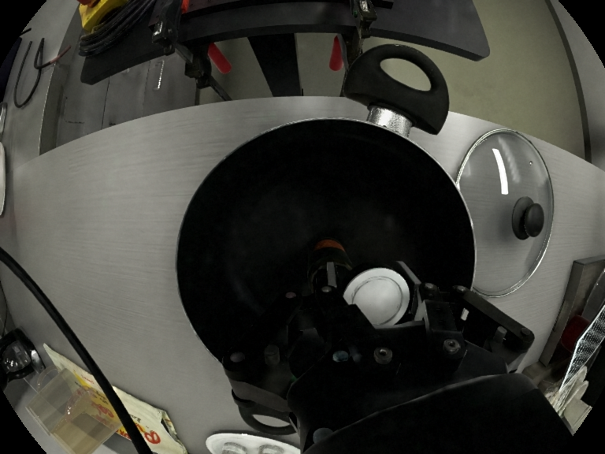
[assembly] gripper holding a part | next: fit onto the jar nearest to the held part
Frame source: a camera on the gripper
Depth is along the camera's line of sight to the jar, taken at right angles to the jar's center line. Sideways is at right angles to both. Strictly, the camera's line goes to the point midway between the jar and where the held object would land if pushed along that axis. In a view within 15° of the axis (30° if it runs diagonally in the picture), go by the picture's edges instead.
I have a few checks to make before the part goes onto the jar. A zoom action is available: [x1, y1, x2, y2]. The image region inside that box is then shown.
[280, 200, 430, 350]
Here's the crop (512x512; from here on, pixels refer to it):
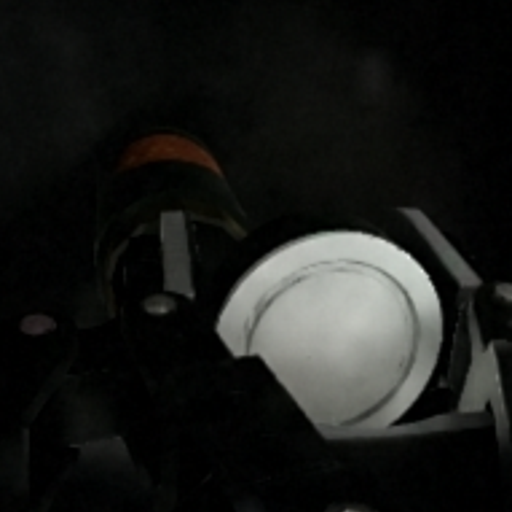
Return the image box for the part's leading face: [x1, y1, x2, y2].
[202, 209, 412, 413]
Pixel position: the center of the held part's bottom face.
(310, 316)
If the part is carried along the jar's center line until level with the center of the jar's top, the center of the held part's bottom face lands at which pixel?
(272, 248)
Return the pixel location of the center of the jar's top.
(183, 289)
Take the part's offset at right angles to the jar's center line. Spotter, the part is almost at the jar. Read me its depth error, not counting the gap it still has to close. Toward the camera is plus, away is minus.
+1.4 mm
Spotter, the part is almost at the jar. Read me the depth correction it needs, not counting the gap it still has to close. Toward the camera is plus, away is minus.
-1.4 mm
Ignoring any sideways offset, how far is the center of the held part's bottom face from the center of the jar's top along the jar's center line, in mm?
35.8 mm
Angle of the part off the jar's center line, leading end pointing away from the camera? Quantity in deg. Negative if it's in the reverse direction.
3
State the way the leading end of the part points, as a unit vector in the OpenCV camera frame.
[0.05, -0.11, 0.99]
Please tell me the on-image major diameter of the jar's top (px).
161
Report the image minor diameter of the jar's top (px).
145
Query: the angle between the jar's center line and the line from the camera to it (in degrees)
24
